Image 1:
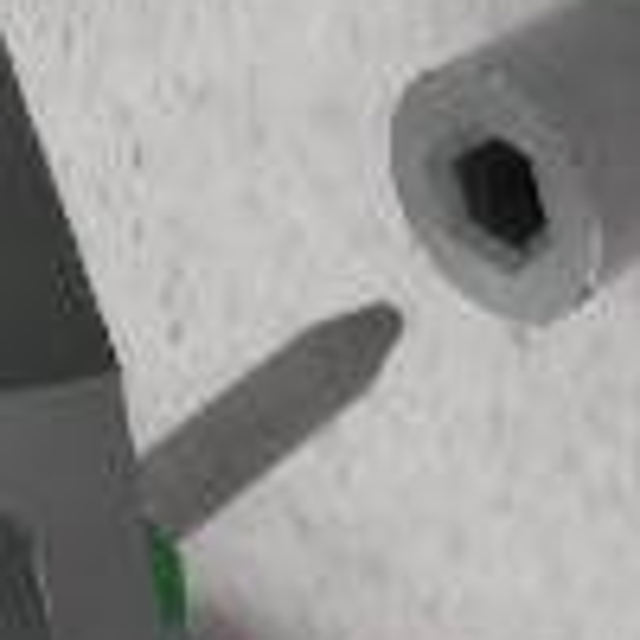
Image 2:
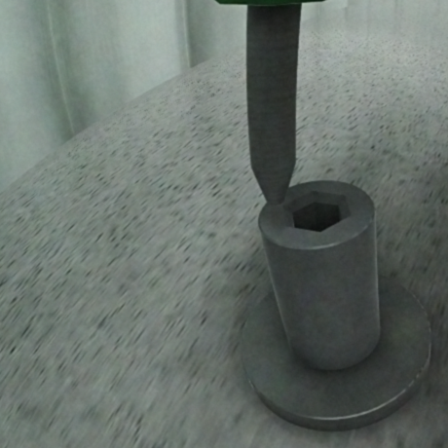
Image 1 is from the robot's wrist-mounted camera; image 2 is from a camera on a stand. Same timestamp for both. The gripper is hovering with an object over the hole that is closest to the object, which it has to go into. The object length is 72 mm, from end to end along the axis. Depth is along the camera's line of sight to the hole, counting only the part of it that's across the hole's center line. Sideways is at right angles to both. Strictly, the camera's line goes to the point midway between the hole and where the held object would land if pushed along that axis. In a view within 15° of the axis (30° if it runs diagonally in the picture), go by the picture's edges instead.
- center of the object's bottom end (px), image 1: [391, 317]
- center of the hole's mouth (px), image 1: [487, 197]
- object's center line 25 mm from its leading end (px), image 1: [173, 488]
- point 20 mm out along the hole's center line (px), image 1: [300, 306]
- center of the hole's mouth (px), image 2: [316, 209]
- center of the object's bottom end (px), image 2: [275, 200]
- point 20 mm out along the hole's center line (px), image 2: [307, 106]
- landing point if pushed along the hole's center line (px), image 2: [282, 238]
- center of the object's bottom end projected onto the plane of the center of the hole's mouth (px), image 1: [456, 277]
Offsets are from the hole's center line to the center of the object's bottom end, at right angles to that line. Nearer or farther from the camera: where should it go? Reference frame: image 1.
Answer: nearer
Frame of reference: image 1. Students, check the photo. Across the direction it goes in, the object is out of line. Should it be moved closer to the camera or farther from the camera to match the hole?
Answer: Closer
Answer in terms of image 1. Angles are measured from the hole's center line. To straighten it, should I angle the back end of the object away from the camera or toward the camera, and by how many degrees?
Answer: Away from the camera, 3 degrees
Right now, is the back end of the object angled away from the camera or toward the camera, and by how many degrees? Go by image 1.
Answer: Toward the camera, 3 degrees
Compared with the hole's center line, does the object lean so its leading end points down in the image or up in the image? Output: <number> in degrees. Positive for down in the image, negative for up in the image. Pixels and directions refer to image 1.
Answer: -5
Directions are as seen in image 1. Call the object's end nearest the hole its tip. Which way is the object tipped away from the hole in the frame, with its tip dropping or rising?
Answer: rising
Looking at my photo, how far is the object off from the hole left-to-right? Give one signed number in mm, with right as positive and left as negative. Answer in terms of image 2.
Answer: -6.7 mm
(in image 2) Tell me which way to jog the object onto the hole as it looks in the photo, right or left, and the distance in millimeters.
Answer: Right, 6.7 millimeters
